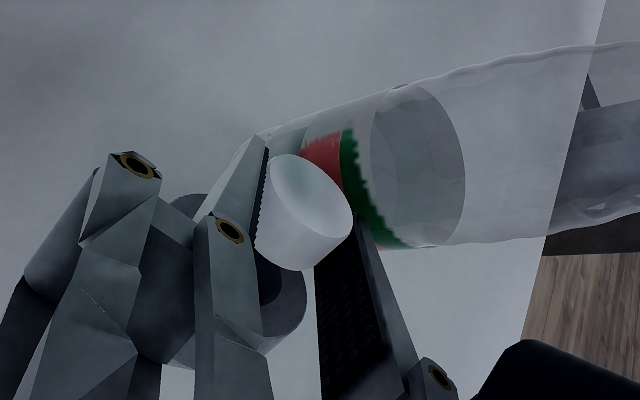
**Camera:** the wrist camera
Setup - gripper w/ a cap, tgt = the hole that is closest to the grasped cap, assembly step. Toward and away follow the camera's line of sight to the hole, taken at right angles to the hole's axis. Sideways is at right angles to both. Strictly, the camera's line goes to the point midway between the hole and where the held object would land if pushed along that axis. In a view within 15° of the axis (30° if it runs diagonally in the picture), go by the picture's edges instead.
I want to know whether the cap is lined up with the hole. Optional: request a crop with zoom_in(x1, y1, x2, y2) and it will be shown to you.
zoom_in(120, 180, 340, 400)
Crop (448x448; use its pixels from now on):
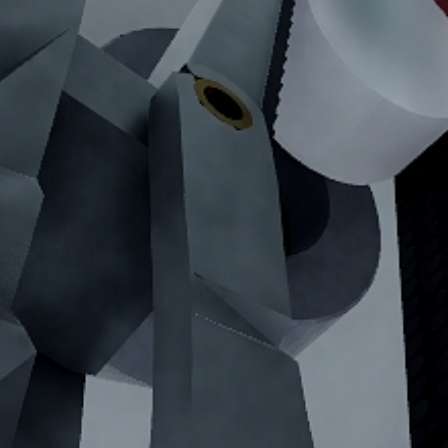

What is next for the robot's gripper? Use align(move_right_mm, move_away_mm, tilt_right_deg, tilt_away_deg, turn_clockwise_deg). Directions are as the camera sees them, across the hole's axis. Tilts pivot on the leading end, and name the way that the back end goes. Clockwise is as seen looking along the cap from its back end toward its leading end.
align(-2.1, 2.0, -1, 3, 0)

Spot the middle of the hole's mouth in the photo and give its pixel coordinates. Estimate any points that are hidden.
[242, 163]

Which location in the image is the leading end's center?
[320, 100]

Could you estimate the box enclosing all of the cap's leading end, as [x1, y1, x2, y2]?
[233, 19, 401, 189]

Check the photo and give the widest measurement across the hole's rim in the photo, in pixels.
217 px

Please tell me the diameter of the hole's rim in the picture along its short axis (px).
133 px

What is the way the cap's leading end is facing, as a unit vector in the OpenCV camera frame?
[-0.63, 0.60, 0.49]

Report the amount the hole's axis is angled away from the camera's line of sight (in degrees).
53 degrees

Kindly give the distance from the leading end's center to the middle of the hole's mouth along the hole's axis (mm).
20.9 mm

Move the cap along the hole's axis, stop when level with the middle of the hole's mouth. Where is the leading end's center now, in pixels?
[246, 176]

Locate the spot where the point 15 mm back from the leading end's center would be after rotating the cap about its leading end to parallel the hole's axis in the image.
[379, 40]

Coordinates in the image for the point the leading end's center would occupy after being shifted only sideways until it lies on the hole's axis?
[316, 86]

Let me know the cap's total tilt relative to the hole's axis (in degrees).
3 degrees
